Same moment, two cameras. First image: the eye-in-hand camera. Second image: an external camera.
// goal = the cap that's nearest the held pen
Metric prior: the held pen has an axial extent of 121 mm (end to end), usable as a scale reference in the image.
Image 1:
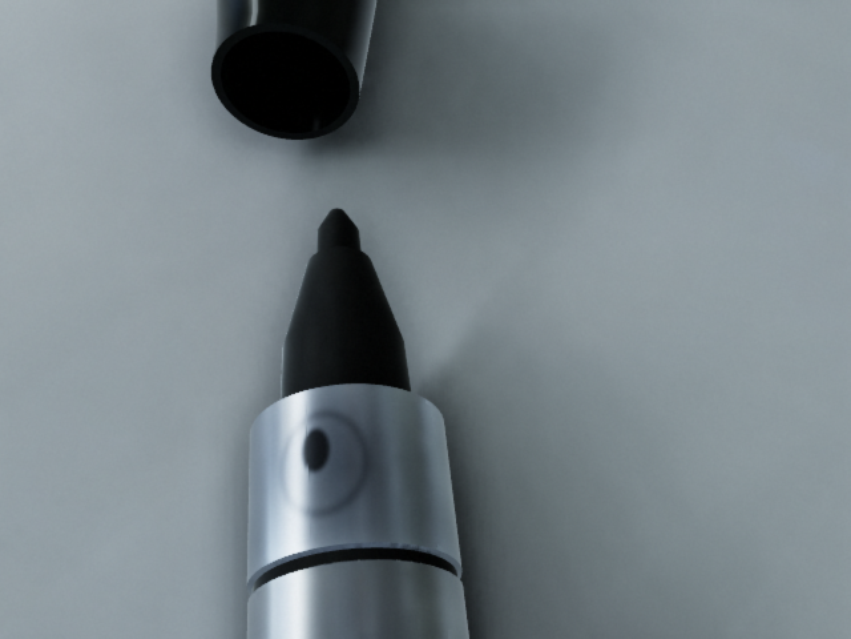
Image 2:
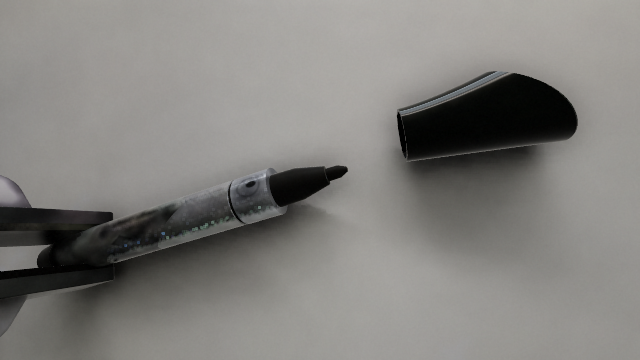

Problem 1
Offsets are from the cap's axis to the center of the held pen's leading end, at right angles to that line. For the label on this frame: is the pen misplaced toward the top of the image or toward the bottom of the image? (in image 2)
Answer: Bottom
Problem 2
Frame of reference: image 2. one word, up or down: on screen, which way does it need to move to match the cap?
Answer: up
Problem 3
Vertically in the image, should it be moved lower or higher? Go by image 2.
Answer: Higher
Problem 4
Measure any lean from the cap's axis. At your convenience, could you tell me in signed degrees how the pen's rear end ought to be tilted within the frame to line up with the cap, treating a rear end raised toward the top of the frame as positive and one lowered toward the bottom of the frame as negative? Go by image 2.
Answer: +7°
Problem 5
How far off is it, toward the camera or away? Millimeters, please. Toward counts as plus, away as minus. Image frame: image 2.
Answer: +1.9 mm
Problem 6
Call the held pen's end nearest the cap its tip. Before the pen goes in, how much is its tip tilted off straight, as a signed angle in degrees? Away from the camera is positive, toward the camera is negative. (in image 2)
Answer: +2°
